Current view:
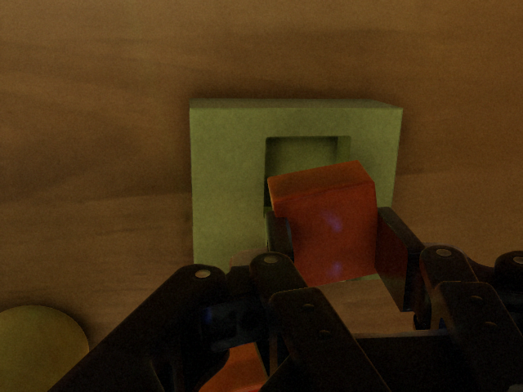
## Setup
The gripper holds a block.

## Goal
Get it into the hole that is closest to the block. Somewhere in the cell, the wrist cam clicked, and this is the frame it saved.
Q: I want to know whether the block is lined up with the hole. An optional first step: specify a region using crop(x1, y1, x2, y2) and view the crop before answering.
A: crop(220, 110, 400, 290)
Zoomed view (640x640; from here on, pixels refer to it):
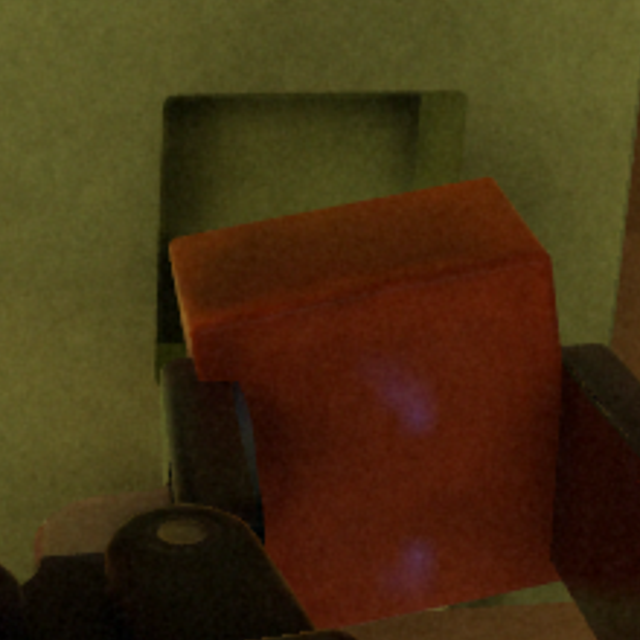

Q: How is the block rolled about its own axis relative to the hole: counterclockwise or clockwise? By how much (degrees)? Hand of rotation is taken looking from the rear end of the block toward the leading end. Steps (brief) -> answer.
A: Across its leading end, its midline runs from (192, 382) to (511, 322)
Matched to the hole, that would run from (190, 351) to (511, 353)
So it's rolled about 12° counterclockwise
So: 12° counterclockwise

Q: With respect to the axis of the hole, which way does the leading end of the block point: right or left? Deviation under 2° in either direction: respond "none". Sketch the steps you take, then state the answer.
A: Leading end at (351, 352)
20 mm back along its center line: (382, 424)
If it were straight, that would be at (405, 416)
The difference has a component of 22.5 px left
At about 9.23 px/mm, that's 22.5 / 9.23 = 2.4 mm
Its rear end leans asin(2.4 / 20) = 7° that way, so its leading end points right
So: right

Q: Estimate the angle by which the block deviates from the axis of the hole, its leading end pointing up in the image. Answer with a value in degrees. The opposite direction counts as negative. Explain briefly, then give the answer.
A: Leading end at (351, 352)
20 mm back along its center line: (382, 424)
If it were straight, that would be at (405, 416)
The difference has a component of 6.2 px down in the image
At about 8.89 px/mm, that's 6.2 / 8.89 = 0.7 mm
Its rear end leans asin(0.7 / 20) = 2° that way, so its leading end points up in the image
So: 2

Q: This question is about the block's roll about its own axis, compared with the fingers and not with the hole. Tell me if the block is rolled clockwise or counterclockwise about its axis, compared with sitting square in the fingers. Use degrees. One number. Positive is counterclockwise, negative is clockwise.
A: 9

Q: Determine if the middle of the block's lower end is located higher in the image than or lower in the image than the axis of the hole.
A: lower

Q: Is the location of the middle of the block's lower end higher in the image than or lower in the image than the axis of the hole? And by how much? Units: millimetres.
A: 8.6 mm lower

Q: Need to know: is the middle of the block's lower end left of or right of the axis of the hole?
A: right
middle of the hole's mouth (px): (309, 242)
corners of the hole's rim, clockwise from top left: (161, 93), (468, 90), (444, 378), (154, 389)
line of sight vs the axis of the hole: 22°
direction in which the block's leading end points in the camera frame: [-0.04, -0.35, 0.94]
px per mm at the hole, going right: 7.8
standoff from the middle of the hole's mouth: 16.7 mm
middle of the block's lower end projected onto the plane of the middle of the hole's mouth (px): (314, 308)
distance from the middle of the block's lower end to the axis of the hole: 8.7 mm
